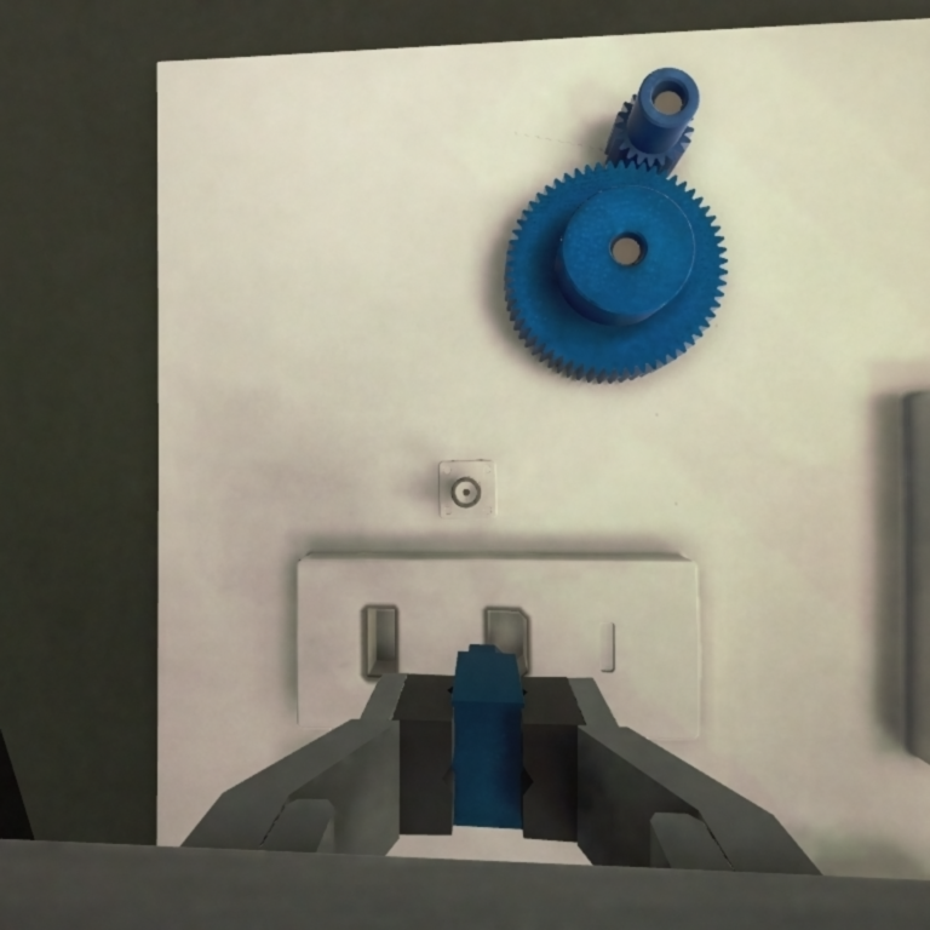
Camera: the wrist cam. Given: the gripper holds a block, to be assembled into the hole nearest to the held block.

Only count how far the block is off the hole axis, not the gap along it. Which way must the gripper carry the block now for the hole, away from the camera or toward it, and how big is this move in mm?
Away from the camera, 4 mm.
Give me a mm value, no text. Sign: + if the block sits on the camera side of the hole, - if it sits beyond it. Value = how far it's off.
4
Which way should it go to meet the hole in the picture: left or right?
Right
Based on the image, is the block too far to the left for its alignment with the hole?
Yes
